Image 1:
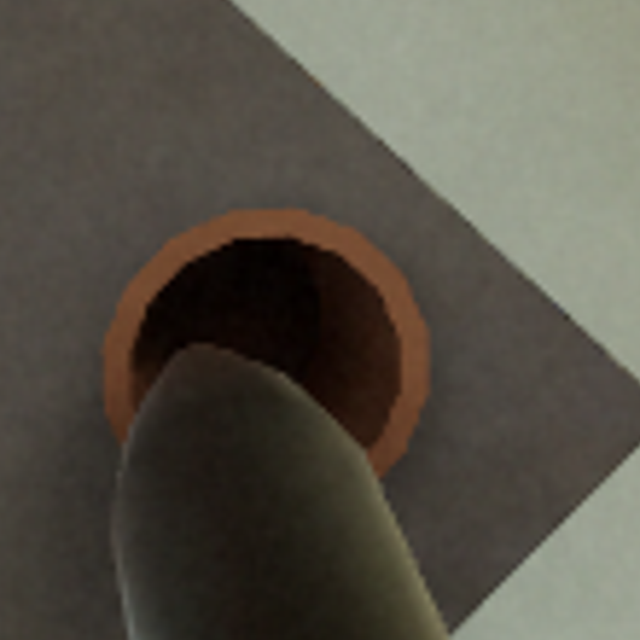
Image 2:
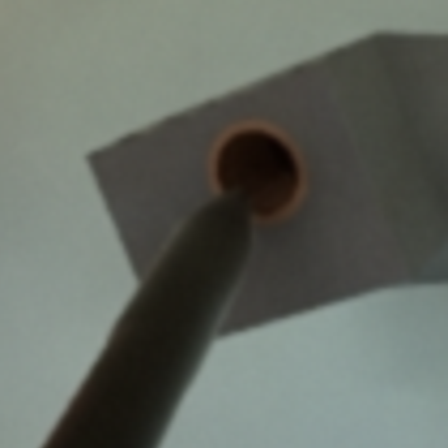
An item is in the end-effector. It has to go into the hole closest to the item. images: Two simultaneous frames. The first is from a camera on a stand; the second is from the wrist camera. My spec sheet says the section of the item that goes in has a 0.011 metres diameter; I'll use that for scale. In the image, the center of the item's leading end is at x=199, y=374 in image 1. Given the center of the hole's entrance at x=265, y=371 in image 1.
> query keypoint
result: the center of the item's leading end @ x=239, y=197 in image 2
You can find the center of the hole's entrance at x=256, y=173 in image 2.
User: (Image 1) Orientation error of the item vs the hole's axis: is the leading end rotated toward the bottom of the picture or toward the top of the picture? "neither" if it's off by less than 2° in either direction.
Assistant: up

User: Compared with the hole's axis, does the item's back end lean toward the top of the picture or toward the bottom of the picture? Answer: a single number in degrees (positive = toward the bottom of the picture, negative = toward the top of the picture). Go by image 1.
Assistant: 12

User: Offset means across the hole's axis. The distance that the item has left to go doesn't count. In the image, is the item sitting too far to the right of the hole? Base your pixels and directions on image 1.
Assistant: No

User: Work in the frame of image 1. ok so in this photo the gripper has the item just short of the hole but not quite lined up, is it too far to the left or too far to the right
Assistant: too far to the left
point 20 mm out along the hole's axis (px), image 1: x=343, y=435
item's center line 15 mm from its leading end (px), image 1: x=238, y=493
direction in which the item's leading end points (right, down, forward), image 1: [0.06, -0.39, 0.92]
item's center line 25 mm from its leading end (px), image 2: x=199, y=268
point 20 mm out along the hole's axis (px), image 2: x=201, y=209
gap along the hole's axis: 3 mm
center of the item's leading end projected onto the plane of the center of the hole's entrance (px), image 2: x=246, y=192
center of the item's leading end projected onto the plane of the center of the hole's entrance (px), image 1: x=191, y=366

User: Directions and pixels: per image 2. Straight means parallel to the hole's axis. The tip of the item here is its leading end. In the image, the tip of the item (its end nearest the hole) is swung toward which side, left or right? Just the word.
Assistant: left

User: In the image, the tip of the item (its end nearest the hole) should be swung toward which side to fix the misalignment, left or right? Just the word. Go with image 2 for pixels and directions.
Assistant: right

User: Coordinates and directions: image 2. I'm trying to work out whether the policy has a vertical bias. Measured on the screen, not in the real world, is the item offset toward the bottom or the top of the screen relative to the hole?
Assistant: Bottom

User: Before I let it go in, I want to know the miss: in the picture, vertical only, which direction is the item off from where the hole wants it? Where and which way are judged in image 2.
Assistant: Down

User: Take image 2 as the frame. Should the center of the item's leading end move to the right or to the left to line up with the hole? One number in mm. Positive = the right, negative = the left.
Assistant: 2
